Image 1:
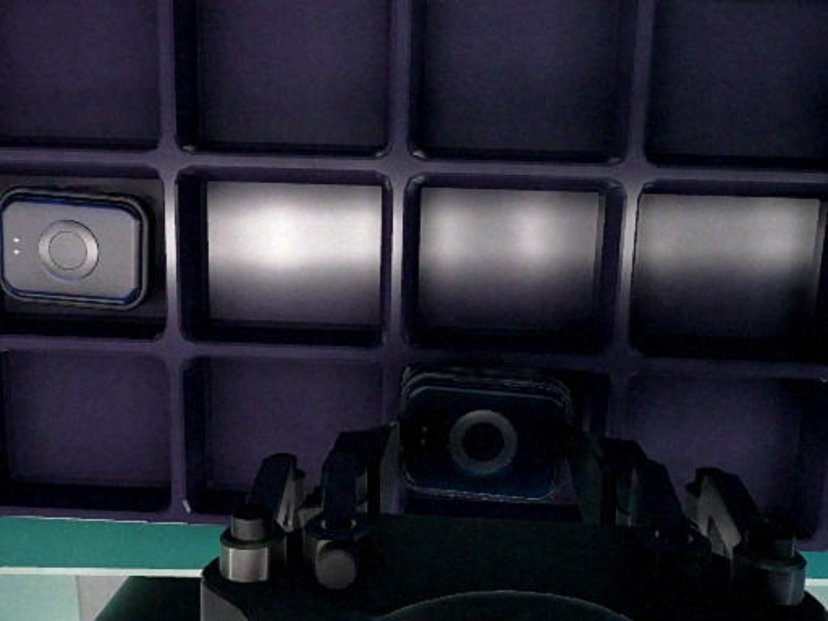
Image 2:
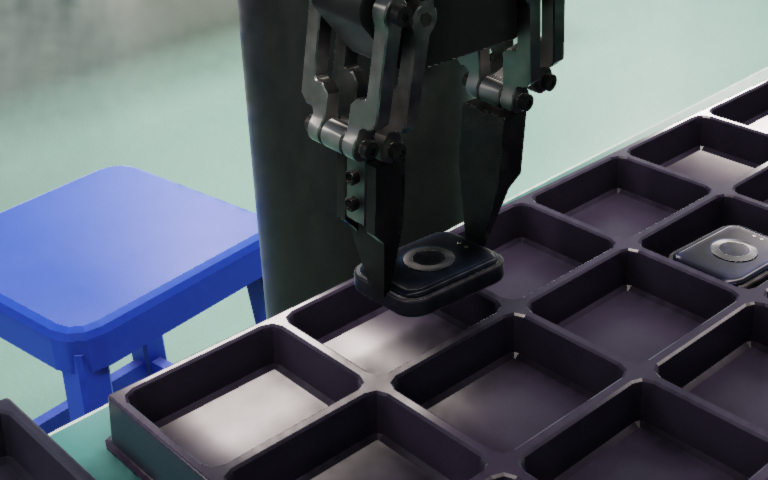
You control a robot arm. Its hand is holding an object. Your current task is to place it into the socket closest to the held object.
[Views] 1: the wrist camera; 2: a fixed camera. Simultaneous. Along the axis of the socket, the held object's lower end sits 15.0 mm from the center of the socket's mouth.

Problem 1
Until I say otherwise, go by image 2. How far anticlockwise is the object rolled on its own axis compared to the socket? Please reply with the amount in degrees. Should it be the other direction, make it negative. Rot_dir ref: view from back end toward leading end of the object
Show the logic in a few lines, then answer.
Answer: Across its leading end, its midline runs from (377, 305) to (478, 260)
Matched to the socket, that would run from (379, 306) to (476, 259)
So it's rolled about 3° clockwise
=> -3

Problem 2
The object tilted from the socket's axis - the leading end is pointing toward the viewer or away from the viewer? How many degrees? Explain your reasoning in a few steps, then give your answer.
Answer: Leading end at (429, 282)
10 mm back along its center line: (428, 259)
If it were straight, that would be at (429, 259)
The difference has a component of 0.6 px away from the viewer
At about 1.32 px/mm, that's 0.6 / 1.32 = 0.5 mm
Its back end leans asin(0.5 / 10) = 3° that way, so its leading end points toward the viewer
=> Toward, 3°

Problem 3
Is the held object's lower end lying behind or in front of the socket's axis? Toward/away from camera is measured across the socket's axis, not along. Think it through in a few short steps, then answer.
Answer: Image 2: leading end at (429, 282), socket at (394, 311)
Image 1: leading end at (481, 429), socket at (501, 449)
Let g be the gap along the axis, d the offset away from image 2's camera, and s the offset to the right in image 2
s ≈ 13.9 mm
In image 2 it looks 10.7 mm out along the axis: 0.84 g + 0.54 d - 0.01 s = 10.7
In image 1 it looks -4.7 mm across the axis (right is positive): -0.84 d - 0.54 s = -4.7
Solving: g = 15.1 mm, d = -3.3 mm
=> In front
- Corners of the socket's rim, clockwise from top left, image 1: (400, 362), (612, 370), (600, 534), (396, 525)
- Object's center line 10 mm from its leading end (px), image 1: (482, 441)
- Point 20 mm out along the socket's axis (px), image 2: (392, 267)
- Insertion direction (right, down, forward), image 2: [0.03, 0.88, 0.48]
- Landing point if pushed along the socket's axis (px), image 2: (430, 315)
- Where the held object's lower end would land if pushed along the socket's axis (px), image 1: (479, 413)

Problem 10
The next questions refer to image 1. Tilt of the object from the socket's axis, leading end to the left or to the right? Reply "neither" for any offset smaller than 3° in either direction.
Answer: neither

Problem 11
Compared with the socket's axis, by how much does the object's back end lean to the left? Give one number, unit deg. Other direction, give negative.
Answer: 1
